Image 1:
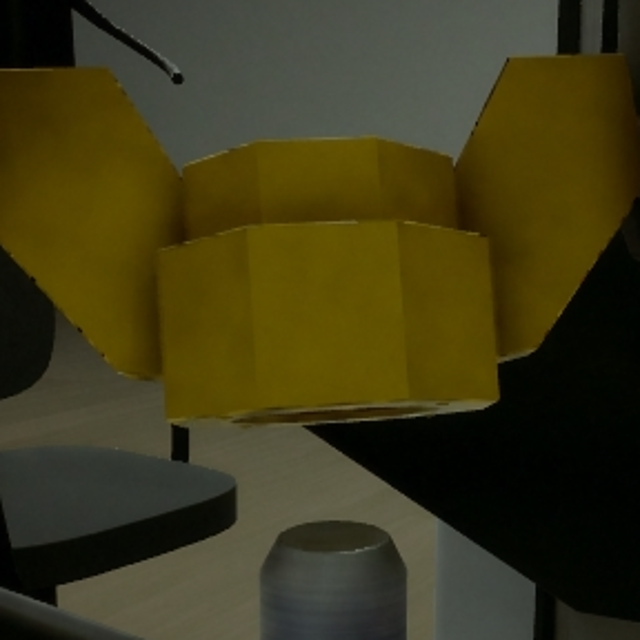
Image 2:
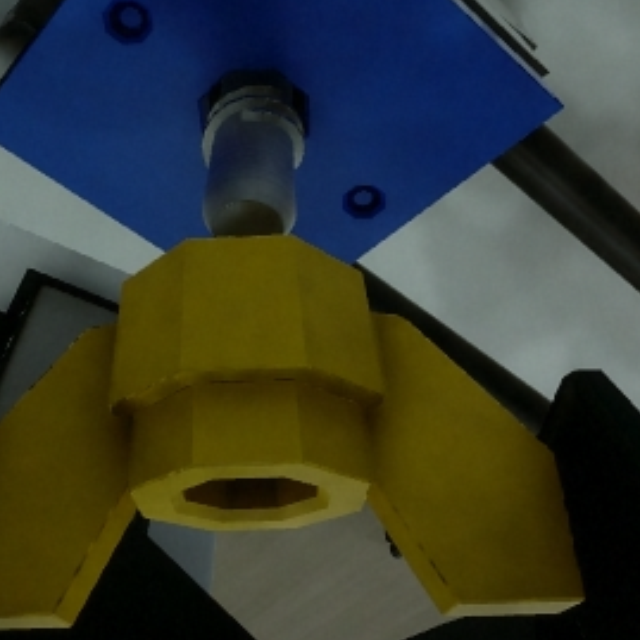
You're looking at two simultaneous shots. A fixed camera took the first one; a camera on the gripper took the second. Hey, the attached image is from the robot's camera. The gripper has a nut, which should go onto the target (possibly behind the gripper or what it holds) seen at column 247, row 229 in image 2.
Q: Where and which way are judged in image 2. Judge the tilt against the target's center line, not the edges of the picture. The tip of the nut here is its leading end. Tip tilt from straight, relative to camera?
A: 14° toward the camera.
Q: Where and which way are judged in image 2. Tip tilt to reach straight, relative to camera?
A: 14° away from the camera.
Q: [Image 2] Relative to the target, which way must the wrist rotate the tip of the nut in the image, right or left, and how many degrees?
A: Right, 5 degrees
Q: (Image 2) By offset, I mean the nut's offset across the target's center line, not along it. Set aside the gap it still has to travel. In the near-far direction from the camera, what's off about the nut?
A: It's too far from the camera.
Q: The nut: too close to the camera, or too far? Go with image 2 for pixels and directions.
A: Too far
